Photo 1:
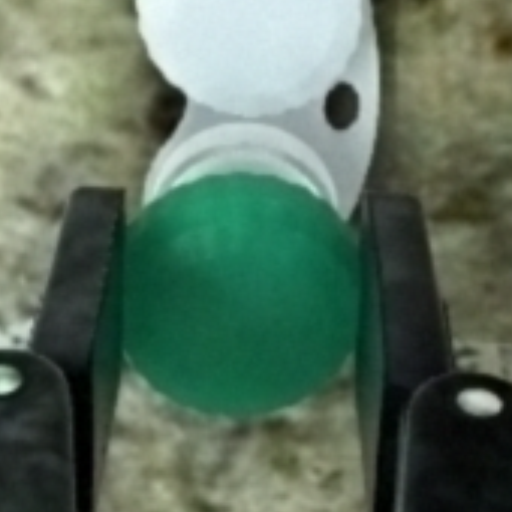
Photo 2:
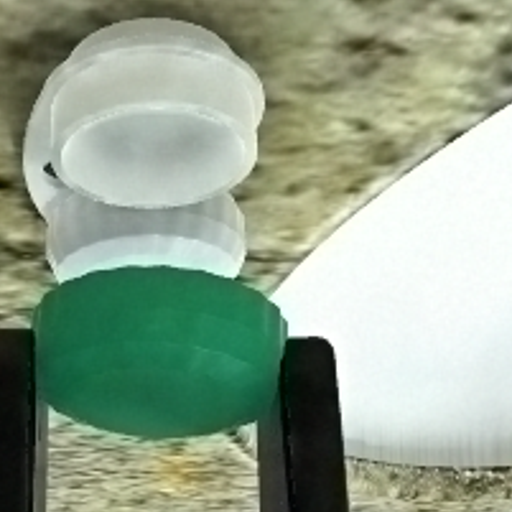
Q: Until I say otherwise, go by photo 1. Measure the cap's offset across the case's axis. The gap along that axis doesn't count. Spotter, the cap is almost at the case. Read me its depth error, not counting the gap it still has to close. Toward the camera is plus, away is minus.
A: +4 mm
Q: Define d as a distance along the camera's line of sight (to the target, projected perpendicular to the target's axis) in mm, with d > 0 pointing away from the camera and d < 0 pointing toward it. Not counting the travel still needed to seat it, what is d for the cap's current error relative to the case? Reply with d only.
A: -4
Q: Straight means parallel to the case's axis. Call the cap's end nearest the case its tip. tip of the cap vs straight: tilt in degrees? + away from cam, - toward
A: -6°
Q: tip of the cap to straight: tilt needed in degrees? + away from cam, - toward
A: +6°
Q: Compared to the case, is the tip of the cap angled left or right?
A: Left.
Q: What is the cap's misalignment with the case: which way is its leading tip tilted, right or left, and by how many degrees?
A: Left, 5 degrees
